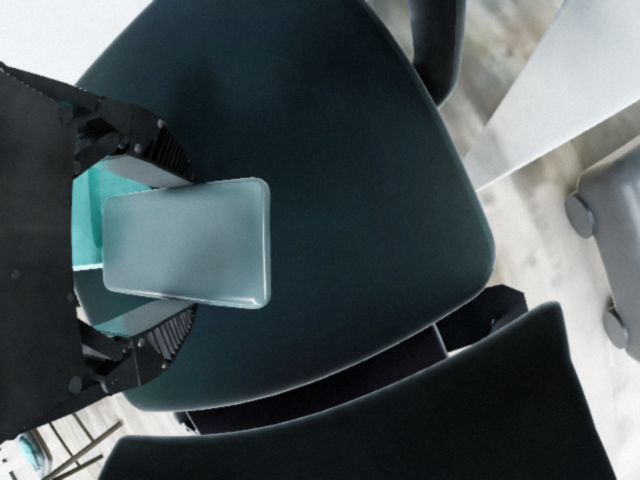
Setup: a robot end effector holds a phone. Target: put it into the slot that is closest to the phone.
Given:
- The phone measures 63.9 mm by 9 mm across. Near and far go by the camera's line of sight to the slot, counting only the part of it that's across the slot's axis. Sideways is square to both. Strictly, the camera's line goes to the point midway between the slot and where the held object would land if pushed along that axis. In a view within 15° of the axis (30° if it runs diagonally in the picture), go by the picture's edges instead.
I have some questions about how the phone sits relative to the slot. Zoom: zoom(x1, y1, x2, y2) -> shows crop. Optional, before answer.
zoom(0, 80, 310, 390)
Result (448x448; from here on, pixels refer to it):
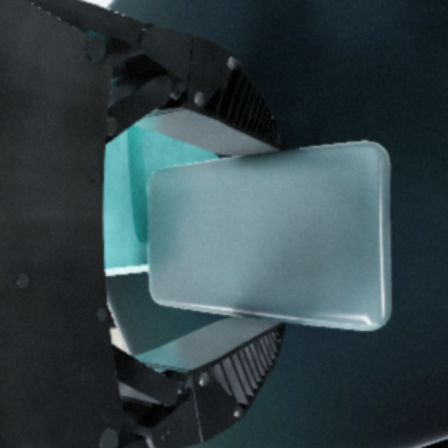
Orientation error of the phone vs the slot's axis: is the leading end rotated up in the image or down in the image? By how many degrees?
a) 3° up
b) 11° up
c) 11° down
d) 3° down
b
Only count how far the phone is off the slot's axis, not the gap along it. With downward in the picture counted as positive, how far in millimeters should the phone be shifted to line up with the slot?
-28.6 mm
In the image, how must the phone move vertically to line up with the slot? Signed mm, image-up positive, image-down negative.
+28.6 mm
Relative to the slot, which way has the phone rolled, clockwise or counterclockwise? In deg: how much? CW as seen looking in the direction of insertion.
1° clockwise
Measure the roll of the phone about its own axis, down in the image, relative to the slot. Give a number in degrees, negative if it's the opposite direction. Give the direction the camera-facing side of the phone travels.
-1
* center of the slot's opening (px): (137, 179)
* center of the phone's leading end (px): (151, 236)
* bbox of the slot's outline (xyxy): [127, 118, 150, 243]
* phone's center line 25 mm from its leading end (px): (181, 236)
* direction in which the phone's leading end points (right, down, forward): [-0.96, 0.01, 0.28]
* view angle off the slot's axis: 37°
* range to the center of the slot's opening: 25.2 cm
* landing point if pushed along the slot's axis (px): (143, 239)
